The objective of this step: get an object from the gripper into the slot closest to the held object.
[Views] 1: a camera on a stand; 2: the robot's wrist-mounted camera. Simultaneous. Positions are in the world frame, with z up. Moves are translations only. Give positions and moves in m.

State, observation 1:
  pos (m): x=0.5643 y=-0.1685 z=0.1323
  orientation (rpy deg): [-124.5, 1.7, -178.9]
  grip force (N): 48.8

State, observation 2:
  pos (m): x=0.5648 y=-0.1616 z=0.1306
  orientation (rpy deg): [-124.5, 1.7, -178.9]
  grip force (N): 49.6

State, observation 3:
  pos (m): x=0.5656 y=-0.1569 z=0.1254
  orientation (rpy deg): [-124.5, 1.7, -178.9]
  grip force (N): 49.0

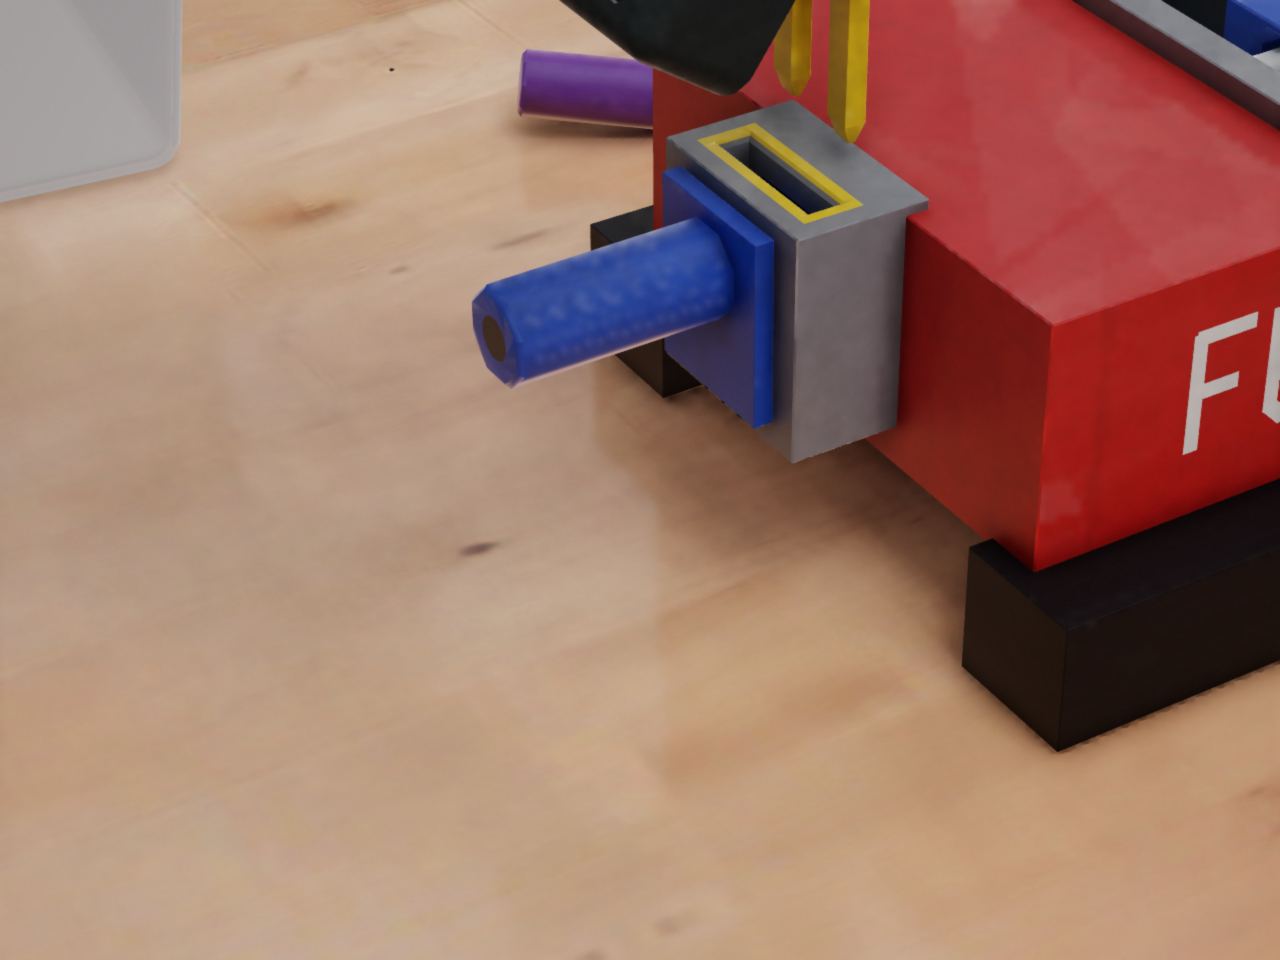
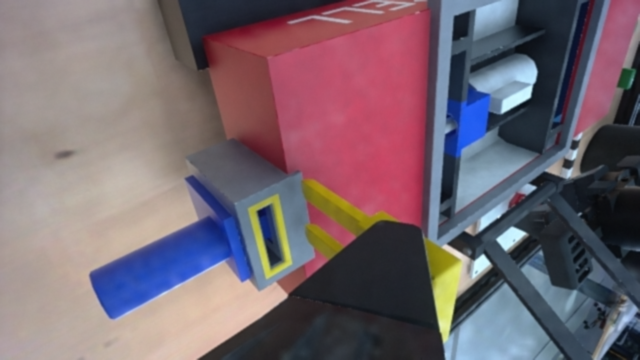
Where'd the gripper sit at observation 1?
x=0.5643 y=-0.1685 z=0.1323
